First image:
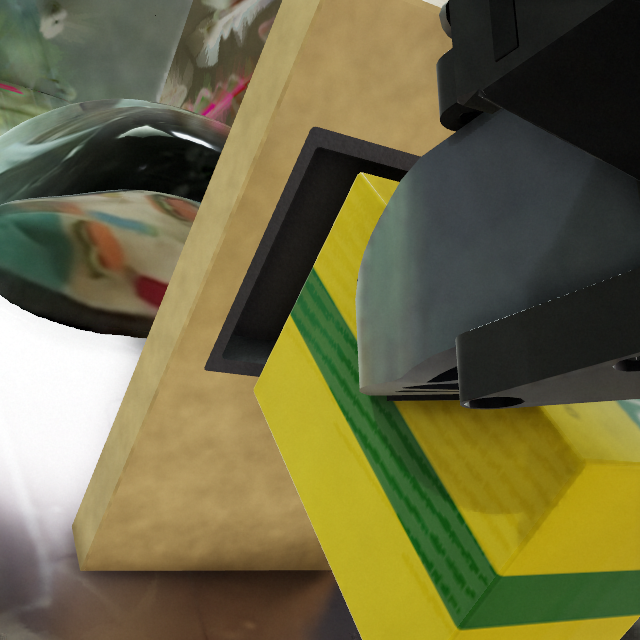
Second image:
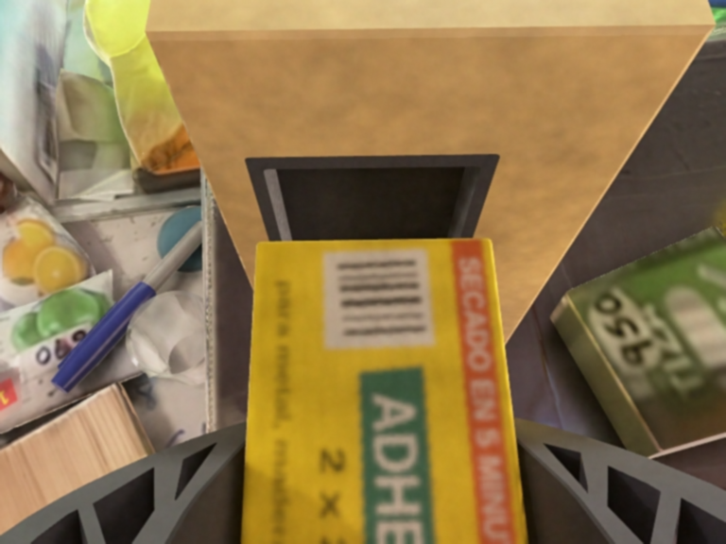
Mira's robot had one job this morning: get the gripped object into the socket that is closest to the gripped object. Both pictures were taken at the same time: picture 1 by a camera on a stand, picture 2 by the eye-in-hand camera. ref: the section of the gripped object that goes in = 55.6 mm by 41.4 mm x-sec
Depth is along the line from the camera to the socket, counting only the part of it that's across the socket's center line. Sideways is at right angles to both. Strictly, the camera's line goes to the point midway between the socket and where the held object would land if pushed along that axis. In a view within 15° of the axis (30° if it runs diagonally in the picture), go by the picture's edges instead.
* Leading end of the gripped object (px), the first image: (382, 300)
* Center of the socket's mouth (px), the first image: (346, 274)
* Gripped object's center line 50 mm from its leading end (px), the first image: (497, 468)
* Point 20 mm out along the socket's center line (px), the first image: (379, 326)
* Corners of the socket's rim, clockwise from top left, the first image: (317, 145), (474, 189), (369, 377), (220, 358)
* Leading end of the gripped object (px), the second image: (372, 294)
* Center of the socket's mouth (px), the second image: (370, 237)
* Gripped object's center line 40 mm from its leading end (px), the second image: (382, 489)
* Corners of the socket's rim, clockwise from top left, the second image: (262, 169), (481, 166), (446, 284), (293, 286)
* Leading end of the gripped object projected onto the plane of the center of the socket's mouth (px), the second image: (370, 227)
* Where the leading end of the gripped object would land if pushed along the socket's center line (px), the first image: (354, 258)
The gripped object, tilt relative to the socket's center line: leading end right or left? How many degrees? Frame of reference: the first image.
0 deg
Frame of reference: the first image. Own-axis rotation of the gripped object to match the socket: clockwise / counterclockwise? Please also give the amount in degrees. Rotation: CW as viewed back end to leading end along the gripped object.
0 deg
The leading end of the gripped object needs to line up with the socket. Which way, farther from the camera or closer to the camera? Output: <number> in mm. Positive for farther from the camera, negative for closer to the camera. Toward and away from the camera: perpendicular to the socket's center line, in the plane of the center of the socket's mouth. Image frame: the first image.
2.8
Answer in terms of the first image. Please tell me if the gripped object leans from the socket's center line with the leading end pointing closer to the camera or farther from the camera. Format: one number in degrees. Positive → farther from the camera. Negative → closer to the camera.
-2
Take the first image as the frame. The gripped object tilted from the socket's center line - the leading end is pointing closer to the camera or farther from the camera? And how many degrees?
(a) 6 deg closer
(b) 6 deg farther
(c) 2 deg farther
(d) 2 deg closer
d
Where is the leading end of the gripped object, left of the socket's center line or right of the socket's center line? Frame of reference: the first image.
Right
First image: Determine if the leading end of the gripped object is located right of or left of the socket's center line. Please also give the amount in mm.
Right, 3.6 mm
